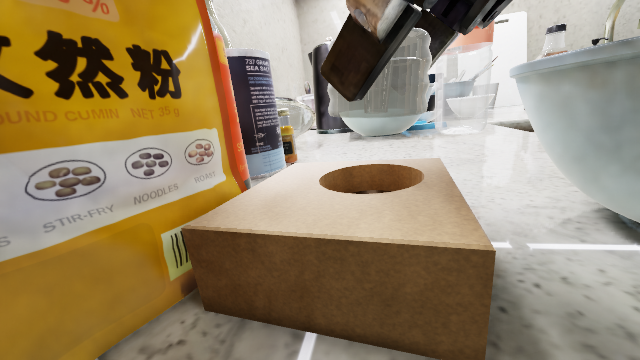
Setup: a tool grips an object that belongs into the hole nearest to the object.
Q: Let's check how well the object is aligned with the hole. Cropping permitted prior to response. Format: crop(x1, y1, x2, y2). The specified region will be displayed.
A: crop(260, 60, 470, 270)
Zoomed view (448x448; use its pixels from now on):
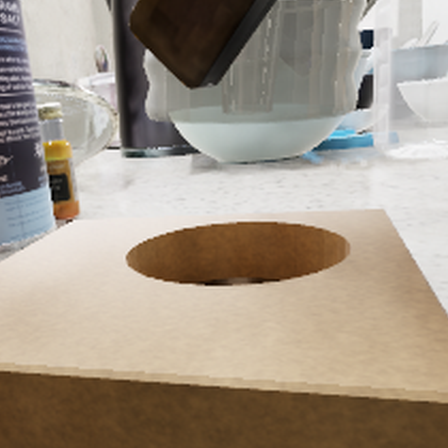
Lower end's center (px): (246, 113)
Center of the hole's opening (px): (233, 247)
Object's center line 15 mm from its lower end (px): (248, 47)
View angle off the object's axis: 85°
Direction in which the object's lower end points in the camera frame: [0.05, 0.94, 0.33]
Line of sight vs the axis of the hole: 74°
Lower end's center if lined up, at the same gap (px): (227, 118)
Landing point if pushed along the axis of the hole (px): (251, 229)
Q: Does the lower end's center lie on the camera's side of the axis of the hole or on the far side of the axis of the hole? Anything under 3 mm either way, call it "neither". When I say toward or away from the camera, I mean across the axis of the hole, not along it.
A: Far side
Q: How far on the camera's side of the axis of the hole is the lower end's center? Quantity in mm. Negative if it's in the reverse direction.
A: -16.1
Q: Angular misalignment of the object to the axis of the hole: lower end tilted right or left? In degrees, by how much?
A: Left, 4°
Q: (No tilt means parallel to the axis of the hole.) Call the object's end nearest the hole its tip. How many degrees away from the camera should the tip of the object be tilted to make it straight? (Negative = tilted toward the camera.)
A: -3°
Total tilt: 5°
